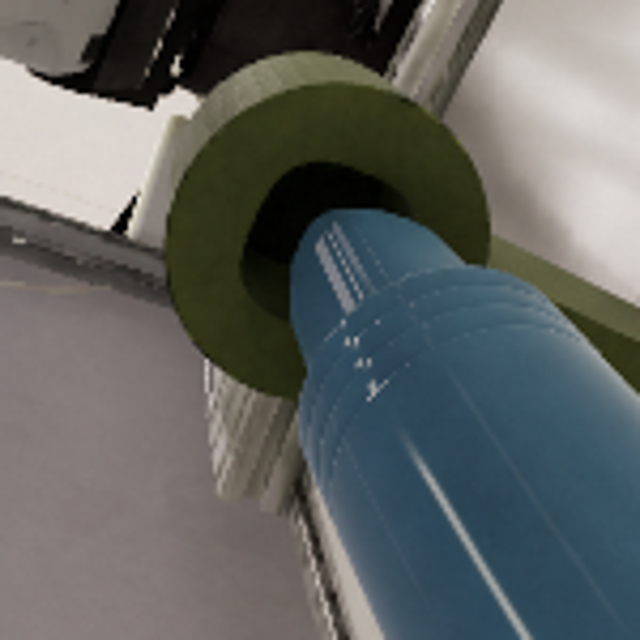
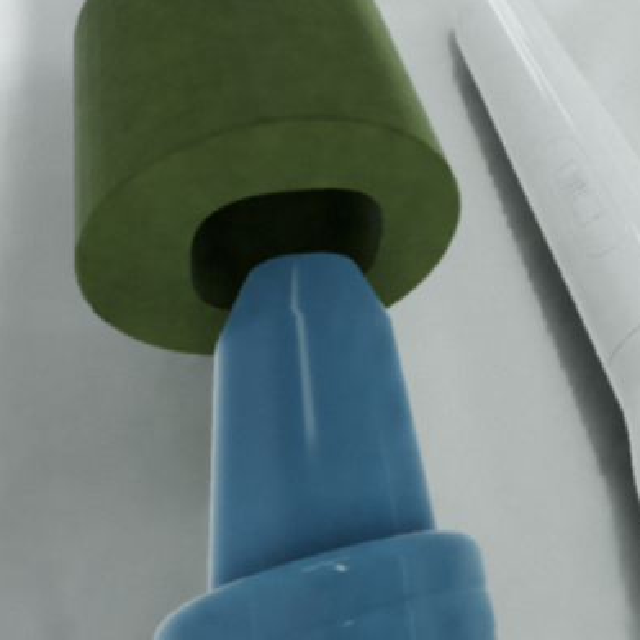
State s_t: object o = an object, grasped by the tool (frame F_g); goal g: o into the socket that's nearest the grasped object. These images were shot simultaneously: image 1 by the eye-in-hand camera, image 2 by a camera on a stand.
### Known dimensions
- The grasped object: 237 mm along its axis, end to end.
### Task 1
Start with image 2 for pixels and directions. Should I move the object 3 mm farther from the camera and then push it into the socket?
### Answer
Not yet. That move goes the wrong way. Swing the object's rear end 7 deg right and 8 deg closer to the camera, pivoting on its leading end. Move the object 3 mm closer to the camera. Then guide it straight in.

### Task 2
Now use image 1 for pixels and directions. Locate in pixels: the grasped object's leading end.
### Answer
x=352, y=259

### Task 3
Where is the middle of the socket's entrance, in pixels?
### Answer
x=330, y=250

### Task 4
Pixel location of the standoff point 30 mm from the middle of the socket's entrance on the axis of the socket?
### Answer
x=364, y=323

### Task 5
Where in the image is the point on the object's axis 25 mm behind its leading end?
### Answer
x=406, y=347

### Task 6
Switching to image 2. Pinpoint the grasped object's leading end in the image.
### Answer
x=300, y=283

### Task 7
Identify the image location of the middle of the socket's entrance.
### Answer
x=291, y=252

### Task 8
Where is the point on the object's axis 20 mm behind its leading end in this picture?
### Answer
x=314, y=434

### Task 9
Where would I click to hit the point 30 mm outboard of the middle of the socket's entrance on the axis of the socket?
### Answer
x=342, y=465

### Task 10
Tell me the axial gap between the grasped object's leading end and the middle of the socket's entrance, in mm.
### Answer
3

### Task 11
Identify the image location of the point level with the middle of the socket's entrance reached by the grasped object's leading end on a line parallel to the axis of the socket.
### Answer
x=295, y=264

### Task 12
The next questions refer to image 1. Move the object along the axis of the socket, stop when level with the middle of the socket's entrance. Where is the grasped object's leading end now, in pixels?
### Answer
x=348, y=252

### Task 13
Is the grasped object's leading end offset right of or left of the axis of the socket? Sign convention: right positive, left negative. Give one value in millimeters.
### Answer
+2

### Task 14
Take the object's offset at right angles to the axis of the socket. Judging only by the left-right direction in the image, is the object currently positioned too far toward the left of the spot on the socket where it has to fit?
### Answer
No

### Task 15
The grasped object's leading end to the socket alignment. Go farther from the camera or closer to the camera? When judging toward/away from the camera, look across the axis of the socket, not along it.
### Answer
closer

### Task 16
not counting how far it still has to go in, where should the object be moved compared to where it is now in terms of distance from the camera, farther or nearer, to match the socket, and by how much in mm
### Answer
nearer, 1 mm
